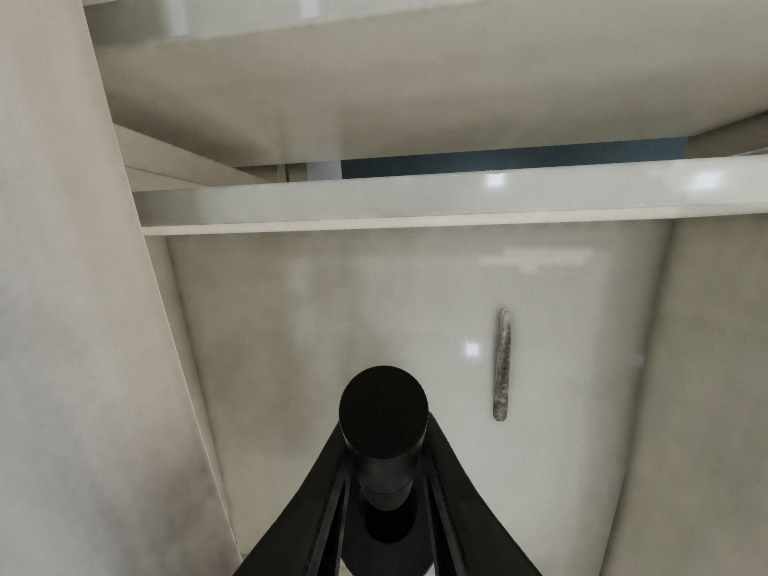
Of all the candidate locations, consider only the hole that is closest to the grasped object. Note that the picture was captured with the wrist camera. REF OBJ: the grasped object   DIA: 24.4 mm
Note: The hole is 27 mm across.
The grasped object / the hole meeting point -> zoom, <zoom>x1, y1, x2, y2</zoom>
<zoom>220, 316, 480, 576</zoom>
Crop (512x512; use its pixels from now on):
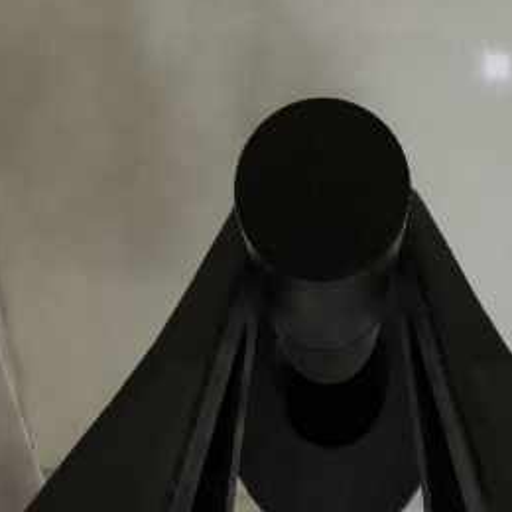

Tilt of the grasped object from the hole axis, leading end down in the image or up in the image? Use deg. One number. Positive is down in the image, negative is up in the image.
-2

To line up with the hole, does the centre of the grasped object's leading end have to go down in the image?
Yes

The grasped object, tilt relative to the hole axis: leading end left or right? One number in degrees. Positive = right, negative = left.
-1
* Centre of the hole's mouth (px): (330, 362)
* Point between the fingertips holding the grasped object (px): (327, 210)
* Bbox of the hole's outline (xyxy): [273, 292, 389, 448]
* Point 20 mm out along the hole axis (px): (328, 338)

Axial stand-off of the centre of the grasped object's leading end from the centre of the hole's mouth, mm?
Unclear when looking along the axis: about 0 to 11 mm. A look from the side would settle it.
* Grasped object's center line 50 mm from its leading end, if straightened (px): (319, 226)
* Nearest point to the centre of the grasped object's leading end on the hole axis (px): (330, 357)
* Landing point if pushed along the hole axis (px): (328, 320)
